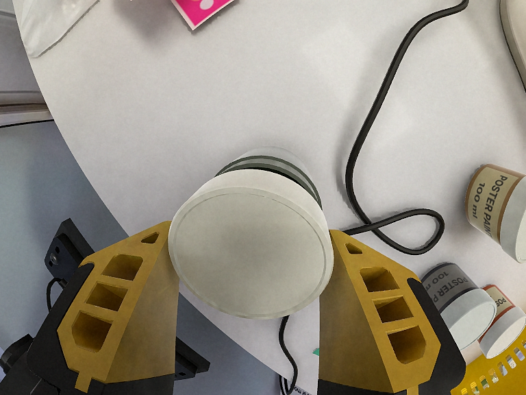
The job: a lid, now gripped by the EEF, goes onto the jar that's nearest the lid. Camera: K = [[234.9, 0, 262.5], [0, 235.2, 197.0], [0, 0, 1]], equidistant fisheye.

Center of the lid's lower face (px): (253, 241)
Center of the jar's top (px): (257, 227)
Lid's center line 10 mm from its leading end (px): (248, 257)
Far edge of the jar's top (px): (243, 277)
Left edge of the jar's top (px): (196, 208)
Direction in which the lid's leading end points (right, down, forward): [0.13, -0.38, 0.92]
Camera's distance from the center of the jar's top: 8.8 cm
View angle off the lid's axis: 34.5 degrees
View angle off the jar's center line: 25.8 degrees
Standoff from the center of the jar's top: 4 mm
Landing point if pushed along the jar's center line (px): (254, 236)
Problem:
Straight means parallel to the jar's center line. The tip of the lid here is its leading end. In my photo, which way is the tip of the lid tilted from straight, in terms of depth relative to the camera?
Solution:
Toward the camera
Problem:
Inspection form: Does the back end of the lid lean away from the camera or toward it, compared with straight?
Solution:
The back end leans 5.2° away from the camera.
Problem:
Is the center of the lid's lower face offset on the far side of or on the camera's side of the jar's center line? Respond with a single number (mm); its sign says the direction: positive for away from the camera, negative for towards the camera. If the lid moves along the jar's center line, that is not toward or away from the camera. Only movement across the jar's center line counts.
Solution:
4
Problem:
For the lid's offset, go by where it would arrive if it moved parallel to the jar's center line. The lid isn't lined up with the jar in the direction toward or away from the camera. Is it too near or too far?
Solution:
Too far
